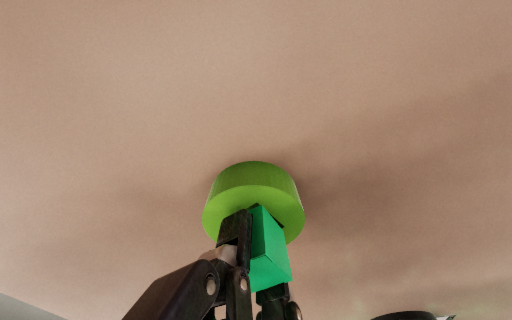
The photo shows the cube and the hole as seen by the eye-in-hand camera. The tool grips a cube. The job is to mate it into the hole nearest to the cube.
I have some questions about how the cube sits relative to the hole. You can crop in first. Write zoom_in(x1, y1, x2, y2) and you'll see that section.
zoom_in(200, 170, 330, 300)
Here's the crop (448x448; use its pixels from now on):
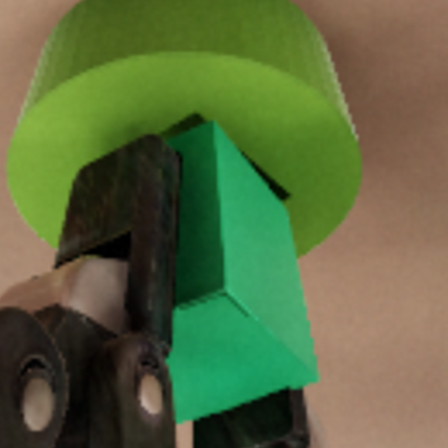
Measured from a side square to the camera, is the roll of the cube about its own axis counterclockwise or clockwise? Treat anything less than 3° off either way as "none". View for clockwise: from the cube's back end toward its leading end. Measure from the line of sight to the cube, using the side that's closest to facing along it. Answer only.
counterclockwise
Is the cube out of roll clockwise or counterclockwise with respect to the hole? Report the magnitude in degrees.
8.2° clockwise
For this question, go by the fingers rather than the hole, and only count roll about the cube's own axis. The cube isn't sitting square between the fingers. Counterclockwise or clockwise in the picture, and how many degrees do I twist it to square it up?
Counterclockwise, 6.9°
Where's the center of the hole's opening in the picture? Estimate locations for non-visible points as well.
[184, 189]
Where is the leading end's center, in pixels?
[184, 195]
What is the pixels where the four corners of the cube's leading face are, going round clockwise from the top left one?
[75, 179], [213, 117], [287, 209], [161, 259]
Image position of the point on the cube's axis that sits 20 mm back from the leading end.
[186, 282]
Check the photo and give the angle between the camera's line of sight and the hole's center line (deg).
53.2
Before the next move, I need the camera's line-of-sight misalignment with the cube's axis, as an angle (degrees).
52.7
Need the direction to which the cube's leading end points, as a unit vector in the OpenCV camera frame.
[-0.03, -0.51, 0.86]
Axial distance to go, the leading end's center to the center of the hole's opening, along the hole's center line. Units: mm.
2.6 mm
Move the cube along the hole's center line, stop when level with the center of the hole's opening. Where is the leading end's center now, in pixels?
[184, 185]
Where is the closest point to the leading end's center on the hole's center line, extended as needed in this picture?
[184, 199]
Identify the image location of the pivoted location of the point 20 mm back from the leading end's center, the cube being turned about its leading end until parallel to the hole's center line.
[184, 283]
